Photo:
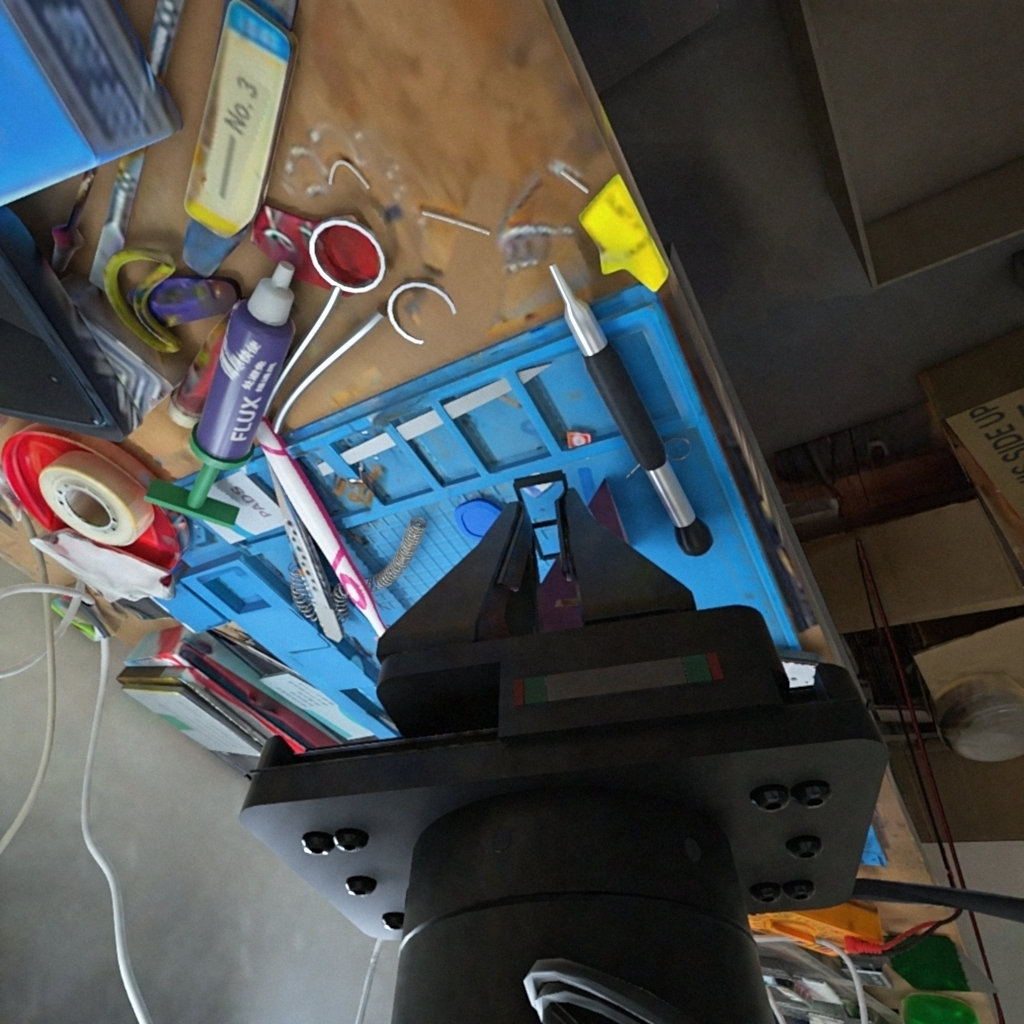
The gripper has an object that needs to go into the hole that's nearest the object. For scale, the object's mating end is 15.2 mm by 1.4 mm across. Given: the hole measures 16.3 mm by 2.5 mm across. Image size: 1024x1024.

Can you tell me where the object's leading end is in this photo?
[561, 556]
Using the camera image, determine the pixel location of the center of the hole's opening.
[582, 601]
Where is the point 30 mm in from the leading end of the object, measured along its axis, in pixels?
[540, 483]
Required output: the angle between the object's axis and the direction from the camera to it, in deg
48.3 degrees
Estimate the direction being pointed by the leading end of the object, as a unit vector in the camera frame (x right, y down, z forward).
[0.25, 0.76, 0.59]
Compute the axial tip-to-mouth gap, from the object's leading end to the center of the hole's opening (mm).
18 mm
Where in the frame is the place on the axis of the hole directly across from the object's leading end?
[565, 565]
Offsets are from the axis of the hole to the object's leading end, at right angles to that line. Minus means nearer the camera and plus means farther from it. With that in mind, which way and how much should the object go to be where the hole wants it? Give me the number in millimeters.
-4 mm
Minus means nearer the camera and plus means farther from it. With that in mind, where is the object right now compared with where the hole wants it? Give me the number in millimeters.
+4 mm
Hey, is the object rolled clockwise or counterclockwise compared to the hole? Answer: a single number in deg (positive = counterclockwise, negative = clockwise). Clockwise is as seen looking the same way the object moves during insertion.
+12.3
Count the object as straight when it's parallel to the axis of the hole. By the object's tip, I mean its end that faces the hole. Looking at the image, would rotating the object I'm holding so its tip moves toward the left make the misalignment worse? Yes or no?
Yes
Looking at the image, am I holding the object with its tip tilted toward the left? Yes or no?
Yes
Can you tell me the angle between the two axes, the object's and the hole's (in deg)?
7.2 degrees
